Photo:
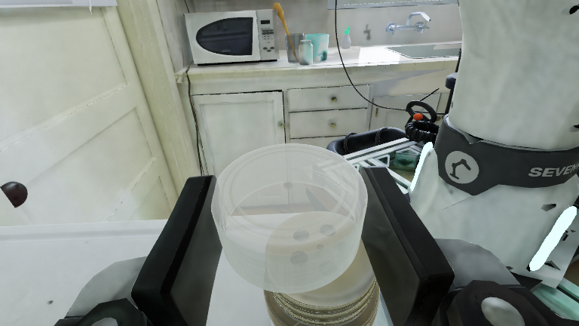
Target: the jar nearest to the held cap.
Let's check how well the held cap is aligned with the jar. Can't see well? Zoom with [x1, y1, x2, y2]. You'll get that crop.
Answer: [150, 36, 440, 326]
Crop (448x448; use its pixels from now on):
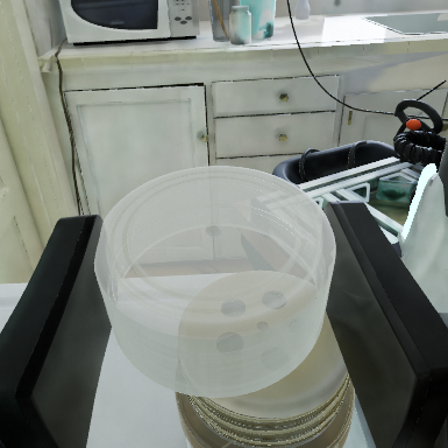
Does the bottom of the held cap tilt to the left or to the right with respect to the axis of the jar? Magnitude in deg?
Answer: 1° left
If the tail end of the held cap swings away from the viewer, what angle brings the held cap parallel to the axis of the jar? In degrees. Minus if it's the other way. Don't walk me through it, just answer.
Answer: +7
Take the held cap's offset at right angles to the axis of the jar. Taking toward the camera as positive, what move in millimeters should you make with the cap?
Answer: -2 mm
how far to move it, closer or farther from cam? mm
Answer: farther, 2 mm
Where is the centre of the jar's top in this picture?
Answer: [262, 325]
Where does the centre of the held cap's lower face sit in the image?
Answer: [216, 292]
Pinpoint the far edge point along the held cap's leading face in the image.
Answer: [218, 223]
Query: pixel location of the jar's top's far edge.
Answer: [257, 268]
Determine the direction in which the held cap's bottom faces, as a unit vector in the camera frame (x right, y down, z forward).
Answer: [0.03, 0.80, 0.60]
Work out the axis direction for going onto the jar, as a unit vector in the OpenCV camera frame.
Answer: [0.06, 0.86, 0.50]
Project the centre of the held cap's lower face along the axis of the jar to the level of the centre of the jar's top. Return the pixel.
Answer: [219, 334]
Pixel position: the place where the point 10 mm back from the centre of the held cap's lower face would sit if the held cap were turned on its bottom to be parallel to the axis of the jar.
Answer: [214, 255]
